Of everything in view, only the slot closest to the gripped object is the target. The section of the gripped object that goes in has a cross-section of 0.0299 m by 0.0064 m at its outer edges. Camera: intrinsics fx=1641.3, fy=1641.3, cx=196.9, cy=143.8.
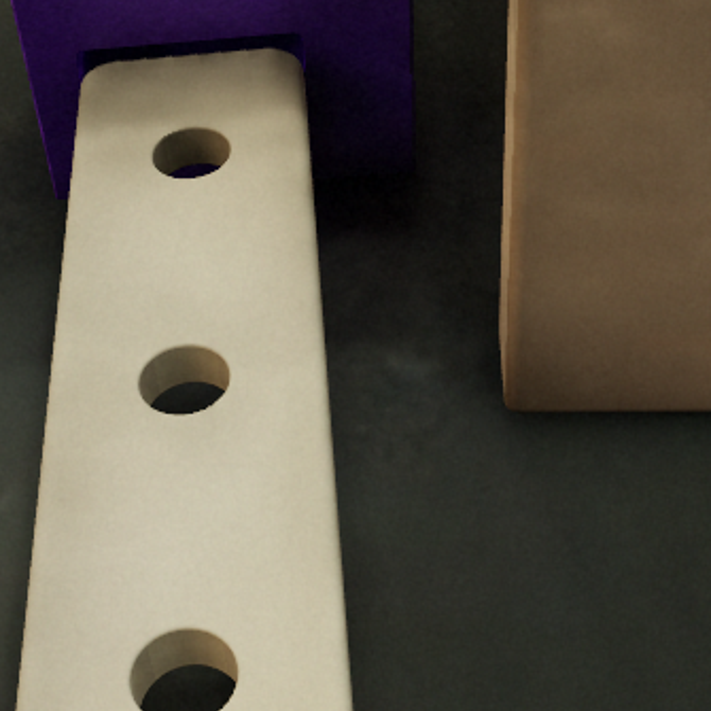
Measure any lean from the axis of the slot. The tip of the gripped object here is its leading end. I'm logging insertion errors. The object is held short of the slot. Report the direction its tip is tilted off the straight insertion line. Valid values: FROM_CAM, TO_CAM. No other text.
FROM_CAM
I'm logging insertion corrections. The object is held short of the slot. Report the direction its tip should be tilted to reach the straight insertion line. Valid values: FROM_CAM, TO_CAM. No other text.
TO_CAM
